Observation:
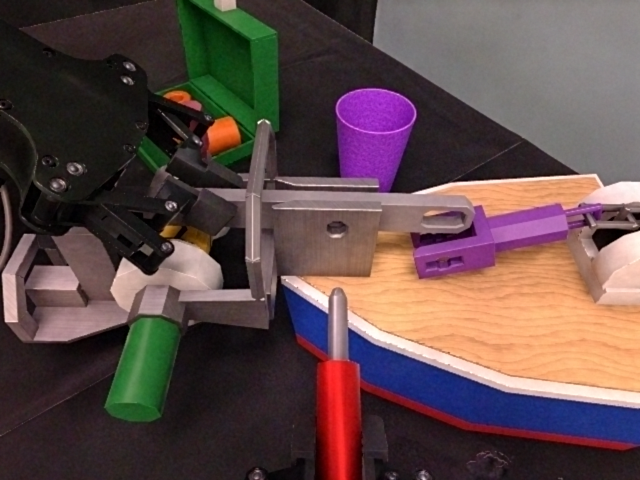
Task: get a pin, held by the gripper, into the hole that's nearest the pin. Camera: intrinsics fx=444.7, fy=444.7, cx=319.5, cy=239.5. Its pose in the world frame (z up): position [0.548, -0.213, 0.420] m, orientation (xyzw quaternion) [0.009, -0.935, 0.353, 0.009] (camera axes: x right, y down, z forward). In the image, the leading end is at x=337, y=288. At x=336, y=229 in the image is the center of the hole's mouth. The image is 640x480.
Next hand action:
Tilt the pin's back end 9° toward the camera, pivoting on its leading end. Shift the pin 3 mm toward the camera. Then push it straight in.
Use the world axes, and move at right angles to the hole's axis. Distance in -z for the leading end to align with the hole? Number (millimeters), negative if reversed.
-3
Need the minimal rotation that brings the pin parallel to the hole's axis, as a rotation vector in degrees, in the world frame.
[9, 0, 0]
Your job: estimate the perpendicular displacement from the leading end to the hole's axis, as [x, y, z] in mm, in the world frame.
[0.1, 0.0, 3.0]
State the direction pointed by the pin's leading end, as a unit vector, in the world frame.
[0.00, -0.99, 0.16]
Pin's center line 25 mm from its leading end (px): x=338, y=345
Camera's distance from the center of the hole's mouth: 21.1 cm
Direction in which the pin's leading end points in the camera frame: [0.02, -0.85, 0.53]
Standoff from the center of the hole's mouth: 32 mm
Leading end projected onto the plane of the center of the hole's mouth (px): x=336, y=233
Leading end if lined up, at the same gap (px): x=337, y=284
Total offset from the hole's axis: 3 mm
